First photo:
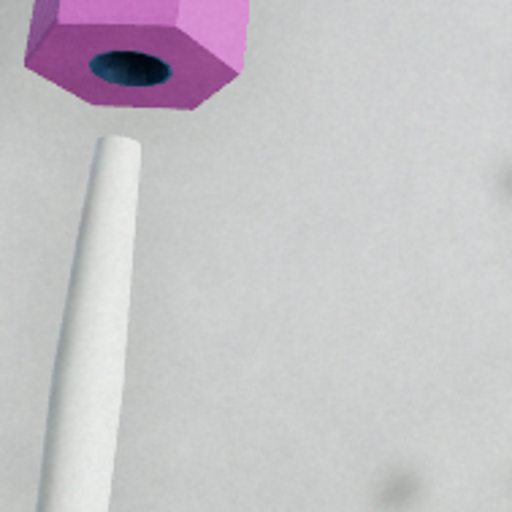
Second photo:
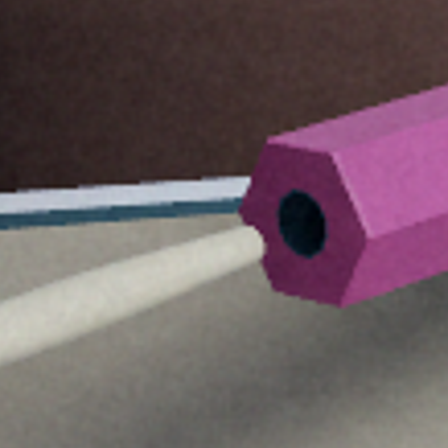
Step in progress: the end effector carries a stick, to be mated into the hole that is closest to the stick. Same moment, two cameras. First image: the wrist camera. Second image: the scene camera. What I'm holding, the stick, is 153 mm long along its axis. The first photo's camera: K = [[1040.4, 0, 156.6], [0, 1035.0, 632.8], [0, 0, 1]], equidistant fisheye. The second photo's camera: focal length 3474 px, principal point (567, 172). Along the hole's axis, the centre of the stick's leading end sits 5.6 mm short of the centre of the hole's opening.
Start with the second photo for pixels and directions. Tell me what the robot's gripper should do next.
It's lined up and straight, so push it straight in.
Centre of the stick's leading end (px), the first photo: (119, 139)
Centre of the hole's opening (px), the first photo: (130, 69)
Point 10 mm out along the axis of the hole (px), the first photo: (114, 193)
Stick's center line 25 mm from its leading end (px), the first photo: (74, 482)
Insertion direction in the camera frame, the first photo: [0.11, -0.99, -0.07]
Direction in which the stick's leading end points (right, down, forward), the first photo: [0.12, -0.99, -0.10]
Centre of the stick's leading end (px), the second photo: (254, 242)
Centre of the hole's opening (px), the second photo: (302, 224)
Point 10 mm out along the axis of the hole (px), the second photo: (219, 251)
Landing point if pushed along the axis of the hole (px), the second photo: (300, 227)
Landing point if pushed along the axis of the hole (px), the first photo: (128, 71)
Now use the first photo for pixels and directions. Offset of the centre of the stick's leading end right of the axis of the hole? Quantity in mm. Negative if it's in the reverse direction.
0
